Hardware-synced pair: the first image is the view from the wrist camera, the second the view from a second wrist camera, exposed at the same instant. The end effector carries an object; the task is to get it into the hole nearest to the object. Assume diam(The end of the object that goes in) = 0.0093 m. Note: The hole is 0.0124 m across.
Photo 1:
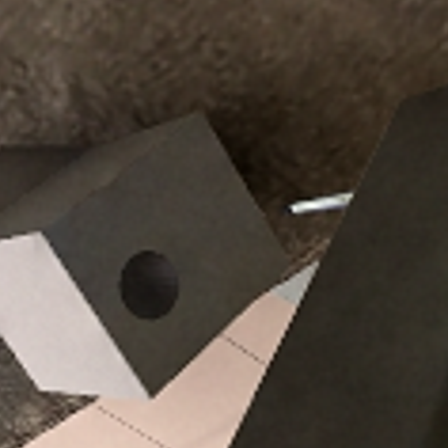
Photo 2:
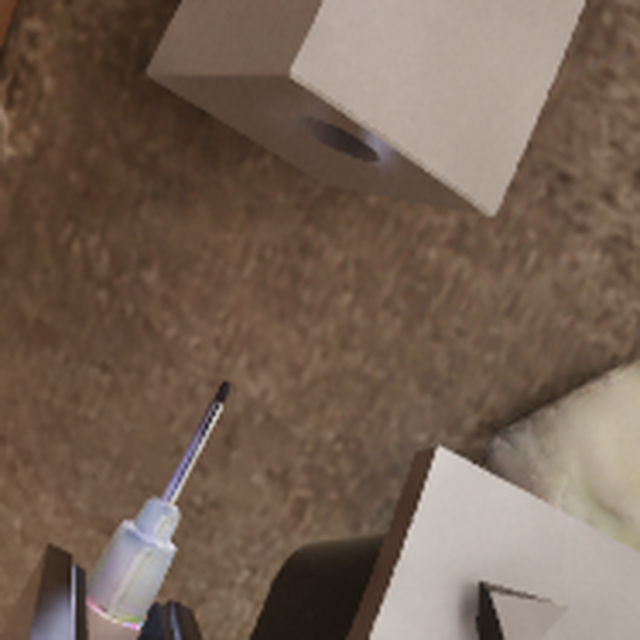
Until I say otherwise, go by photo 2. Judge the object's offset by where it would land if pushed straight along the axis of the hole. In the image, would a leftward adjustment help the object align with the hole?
Yes
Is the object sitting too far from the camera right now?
Yes
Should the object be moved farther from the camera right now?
No
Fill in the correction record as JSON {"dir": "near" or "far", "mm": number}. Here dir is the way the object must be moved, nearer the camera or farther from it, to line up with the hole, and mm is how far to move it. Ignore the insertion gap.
{"dir": "near", "mm": 10.0}
